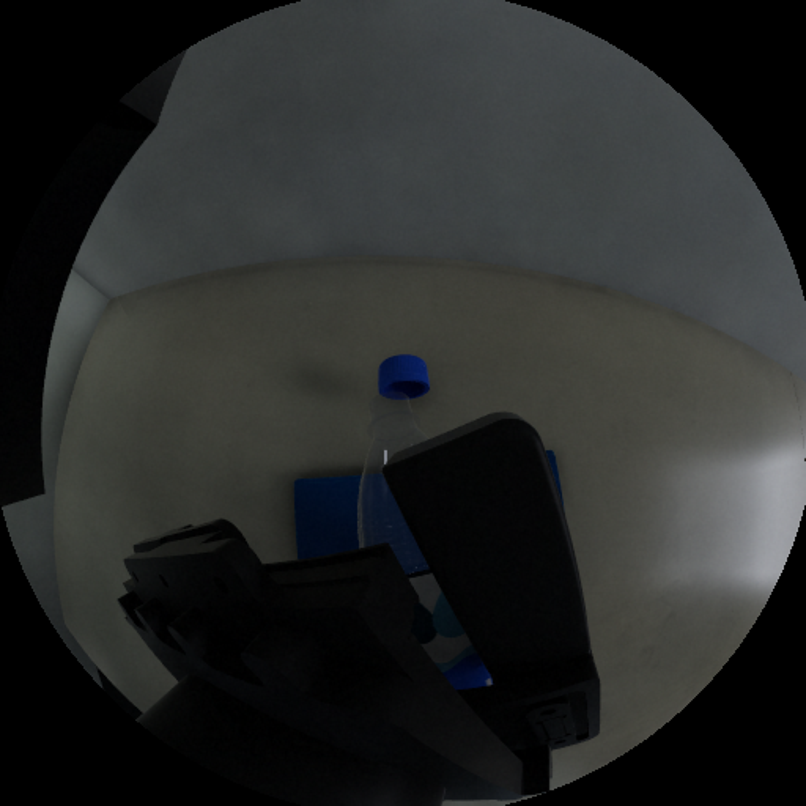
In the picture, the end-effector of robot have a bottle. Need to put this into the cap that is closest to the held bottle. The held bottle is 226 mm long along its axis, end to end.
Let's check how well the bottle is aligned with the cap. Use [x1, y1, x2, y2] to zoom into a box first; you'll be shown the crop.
[310, 320, 470, 480]
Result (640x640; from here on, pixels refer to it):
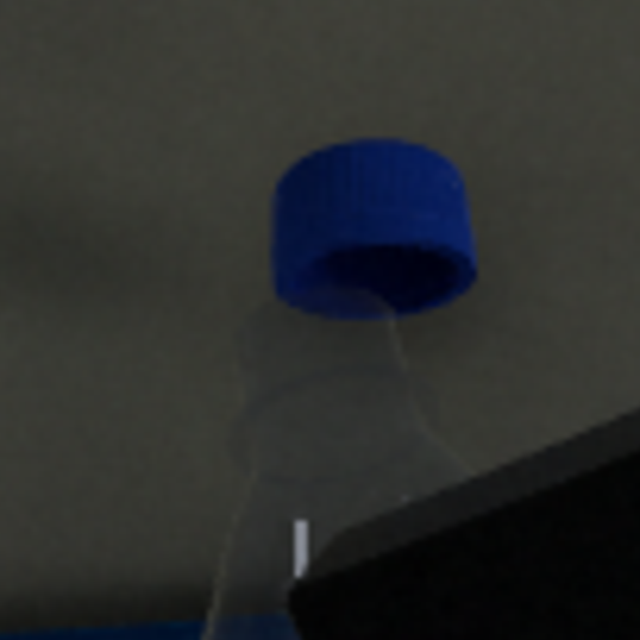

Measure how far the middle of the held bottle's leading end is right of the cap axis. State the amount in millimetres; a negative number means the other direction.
-10

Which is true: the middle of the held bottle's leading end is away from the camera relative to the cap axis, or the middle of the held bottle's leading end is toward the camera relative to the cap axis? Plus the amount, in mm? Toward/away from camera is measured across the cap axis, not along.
Unclear from this view: somewhere between 4 mm toward and 7 mm away. A closer look or another angle would help.

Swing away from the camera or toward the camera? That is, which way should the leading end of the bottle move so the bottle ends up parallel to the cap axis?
toward

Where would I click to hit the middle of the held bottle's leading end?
[312, 336]

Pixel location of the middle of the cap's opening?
[375, 281]

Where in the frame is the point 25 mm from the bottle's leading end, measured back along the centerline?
[346, 477]

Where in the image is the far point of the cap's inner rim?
[374, 313]

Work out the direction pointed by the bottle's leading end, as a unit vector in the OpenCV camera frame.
[-0.22, -0.81, 0.55]

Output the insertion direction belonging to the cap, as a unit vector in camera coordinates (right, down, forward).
[-0.06, -0.93, 0.36]

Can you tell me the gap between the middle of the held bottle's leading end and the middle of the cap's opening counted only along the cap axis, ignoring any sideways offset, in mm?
7 mm

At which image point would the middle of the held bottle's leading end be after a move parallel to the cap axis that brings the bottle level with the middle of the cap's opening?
[310, 293]

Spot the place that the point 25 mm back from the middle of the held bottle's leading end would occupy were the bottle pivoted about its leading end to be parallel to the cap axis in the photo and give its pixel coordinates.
[320, 494]

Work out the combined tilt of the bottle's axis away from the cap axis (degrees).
16°
